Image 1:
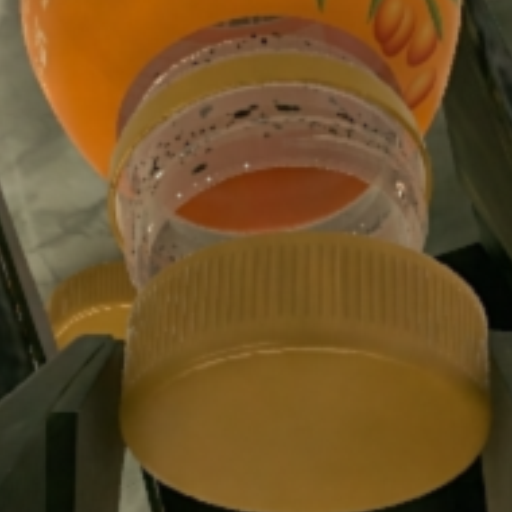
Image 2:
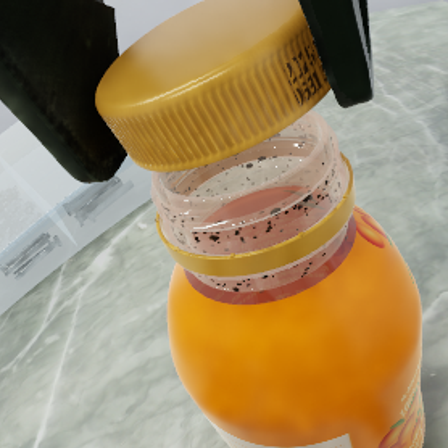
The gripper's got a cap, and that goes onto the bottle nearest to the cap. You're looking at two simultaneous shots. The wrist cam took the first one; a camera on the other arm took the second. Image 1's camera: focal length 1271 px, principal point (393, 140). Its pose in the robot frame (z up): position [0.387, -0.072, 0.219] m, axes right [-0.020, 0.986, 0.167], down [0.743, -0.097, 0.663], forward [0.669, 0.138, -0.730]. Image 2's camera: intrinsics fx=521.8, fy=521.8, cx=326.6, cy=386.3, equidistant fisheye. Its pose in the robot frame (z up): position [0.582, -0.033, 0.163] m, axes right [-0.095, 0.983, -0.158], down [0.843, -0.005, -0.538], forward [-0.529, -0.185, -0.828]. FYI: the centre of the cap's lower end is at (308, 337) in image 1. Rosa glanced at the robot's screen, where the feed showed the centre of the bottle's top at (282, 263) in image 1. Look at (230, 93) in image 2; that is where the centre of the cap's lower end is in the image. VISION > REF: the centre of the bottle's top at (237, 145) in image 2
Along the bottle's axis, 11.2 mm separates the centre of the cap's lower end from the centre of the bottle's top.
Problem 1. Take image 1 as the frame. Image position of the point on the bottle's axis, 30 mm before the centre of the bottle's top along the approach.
(312, 479)

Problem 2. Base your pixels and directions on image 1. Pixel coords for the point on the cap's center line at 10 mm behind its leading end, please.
(307, 416)

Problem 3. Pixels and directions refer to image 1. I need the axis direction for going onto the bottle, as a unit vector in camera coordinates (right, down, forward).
[-0.17, -0.66, 0.73]

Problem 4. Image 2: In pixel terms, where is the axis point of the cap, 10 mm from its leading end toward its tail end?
(205, 47)

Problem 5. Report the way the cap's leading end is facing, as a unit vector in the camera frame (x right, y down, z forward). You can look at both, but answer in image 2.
[0.30, 0.43, 0.85]

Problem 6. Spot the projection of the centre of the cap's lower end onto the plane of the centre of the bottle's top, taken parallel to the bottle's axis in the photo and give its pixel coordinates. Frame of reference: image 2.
(246, 145)

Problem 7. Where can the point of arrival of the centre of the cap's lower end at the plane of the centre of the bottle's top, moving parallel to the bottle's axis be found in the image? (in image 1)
(297, 264)

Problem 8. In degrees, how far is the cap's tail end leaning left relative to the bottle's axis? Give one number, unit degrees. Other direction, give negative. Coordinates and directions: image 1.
8

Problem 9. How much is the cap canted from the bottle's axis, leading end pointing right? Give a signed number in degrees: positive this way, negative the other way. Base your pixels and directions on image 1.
8

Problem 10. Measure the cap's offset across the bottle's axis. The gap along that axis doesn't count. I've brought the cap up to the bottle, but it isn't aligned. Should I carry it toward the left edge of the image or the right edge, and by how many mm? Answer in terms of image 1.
The left edge, 1.8 mm

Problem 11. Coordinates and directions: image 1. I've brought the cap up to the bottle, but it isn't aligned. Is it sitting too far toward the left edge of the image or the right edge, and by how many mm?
The right edge, 1.8 mm

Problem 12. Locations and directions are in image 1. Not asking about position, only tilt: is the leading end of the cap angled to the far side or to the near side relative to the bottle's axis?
Near side

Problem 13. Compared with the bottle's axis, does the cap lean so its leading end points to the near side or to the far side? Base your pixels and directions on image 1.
Near side

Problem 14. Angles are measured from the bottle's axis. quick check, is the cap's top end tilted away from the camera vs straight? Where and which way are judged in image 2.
no

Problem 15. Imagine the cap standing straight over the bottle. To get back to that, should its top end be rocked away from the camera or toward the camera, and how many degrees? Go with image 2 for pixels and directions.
Away from the camera, 4 degrees.
